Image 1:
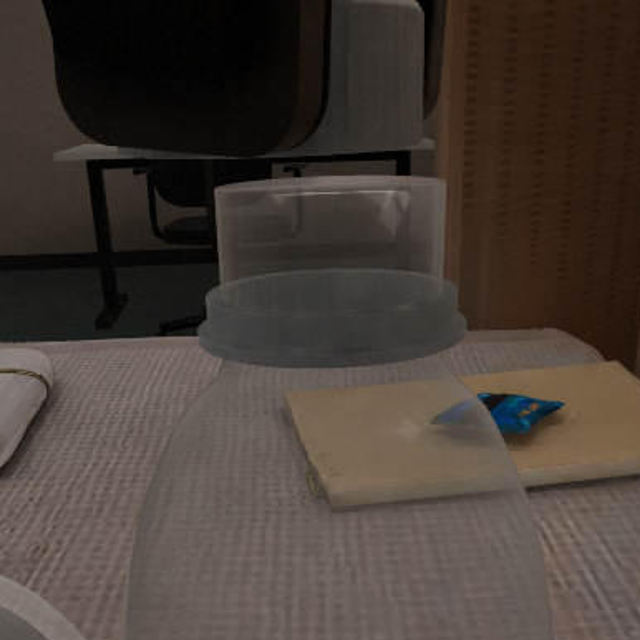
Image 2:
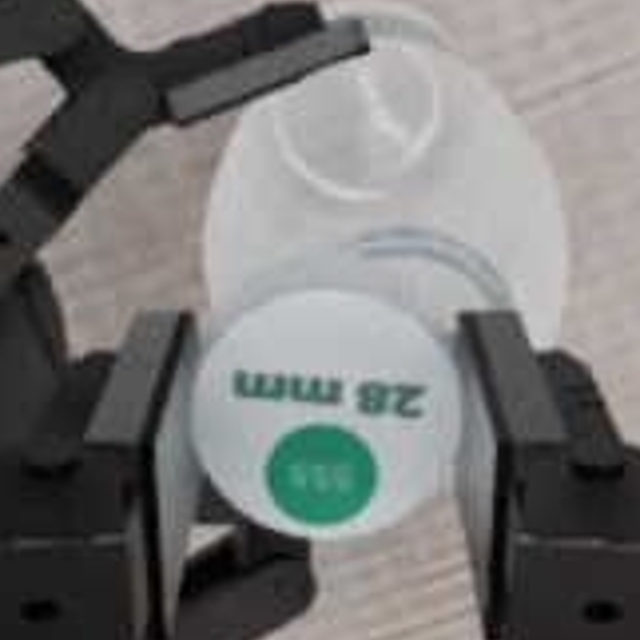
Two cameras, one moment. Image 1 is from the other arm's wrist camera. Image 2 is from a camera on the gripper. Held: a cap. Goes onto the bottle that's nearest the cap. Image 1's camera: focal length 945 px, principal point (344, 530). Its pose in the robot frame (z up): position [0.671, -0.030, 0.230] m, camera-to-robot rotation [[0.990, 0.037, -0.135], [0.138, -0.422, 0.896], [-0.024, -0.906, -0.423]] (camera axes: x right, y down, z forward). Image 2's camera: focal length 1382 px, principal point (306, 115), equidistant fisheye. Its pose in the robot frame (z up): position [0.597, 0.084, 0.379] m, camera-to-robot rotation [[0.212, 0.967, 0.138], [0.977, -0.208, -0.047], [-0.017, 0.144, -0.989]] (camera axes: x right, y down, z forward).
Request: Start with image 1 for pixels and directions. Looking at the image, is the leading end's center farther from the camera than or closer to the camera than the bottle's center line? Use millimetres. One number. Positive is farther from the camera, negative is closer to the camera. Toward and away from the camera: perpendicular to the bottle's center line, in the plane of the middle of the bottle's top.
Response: -8
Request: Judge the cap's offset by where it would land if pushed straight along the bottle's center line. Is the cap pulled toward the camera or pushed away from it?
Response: pulled
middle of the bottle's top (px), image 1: (330, 183)
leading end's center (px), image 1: (271, 149)
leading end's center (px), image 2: (327, 377)
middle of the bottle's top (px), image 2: (407, 386)
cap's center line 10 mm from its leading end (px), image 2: (327, 406)
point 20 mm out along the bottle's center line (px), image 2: (417, 448)
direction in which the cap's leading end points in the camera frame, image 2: [0.01, -0.14, 0.99]
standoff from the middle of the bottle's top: 4 mm
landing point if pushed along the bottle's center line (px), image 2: (327, 366)
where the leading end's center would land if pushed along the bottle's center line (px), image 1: (273, 192)
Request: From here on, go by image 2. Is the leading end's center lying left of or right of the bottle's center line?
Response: left
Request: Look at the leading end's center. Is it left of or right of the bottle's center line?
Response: left
